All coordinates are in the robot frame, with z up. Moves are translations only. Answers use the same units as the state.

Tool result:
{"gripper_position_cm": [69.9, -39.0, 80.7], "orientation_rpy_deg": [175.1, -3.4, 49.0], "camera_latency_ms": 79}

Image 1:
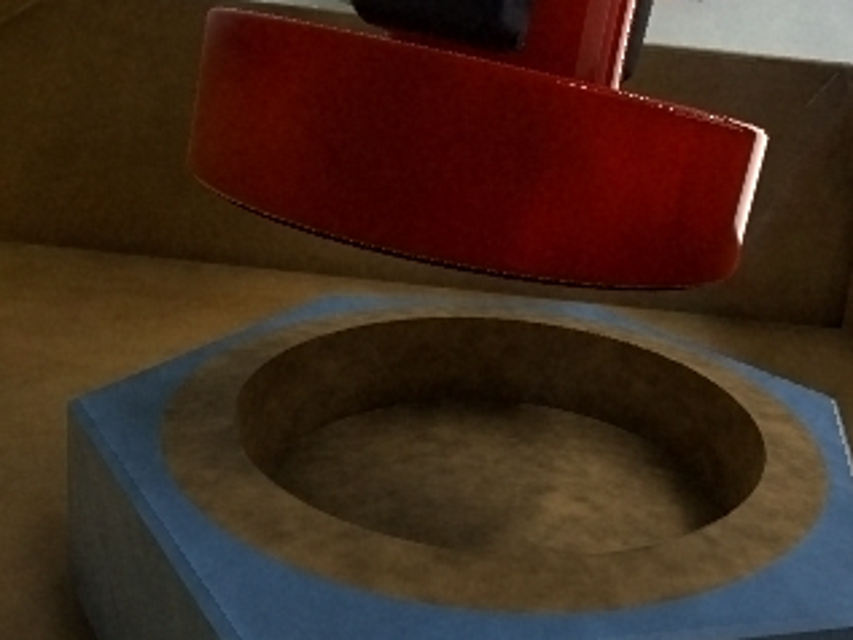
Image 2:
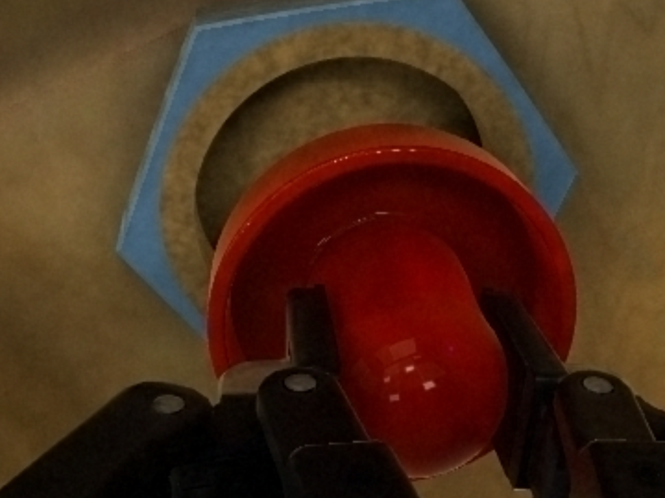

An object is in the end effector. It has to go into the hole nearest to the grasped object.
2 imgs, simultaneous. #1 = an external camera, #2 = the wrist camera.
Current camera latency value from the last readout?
79 ms
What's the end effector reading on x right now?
69.9 cm
